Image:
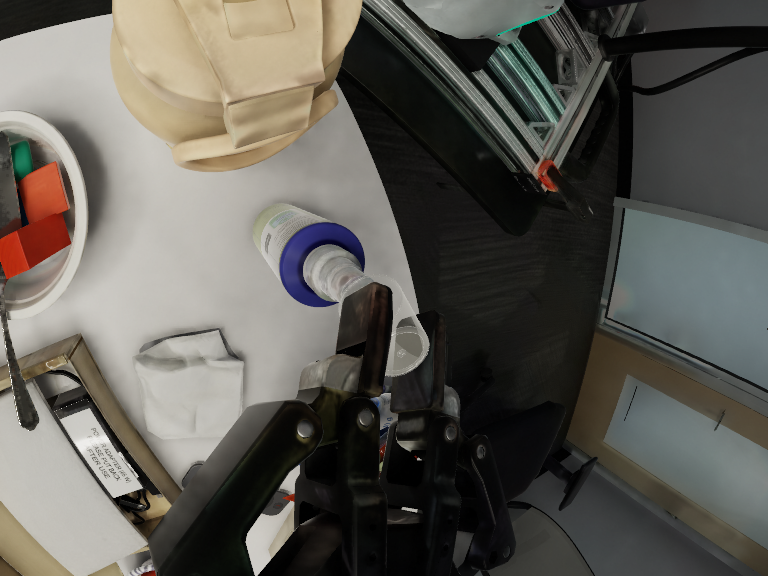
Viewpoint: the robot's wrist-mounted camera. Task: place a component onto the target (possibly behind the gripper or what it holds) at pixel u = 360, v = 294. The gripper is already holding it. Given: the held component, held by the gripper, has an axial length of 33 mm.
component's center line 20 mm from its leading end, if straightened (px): (394, 322)
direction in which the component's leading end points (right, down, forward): [-0.34, -0.47, 0.81]

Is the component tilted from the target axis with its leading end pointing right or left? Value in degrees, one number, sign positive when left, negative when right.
-6

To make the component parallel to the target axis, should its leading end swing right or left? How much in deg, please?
6° left
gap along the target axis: 15.3 mm
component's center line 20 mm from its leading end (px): (388, 332)

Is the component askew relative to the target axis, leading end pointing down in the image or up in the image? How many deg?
10° up

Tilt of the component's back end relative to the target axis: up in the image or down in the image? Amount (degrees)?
10° down
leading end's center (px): (371, 303)

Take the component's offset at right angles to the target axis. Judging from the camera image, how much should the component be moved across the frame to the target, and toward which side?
1.7 mm toward the right

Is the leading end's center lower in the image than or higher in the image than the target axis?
higher

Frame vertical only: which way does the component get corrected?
Toward the bottom
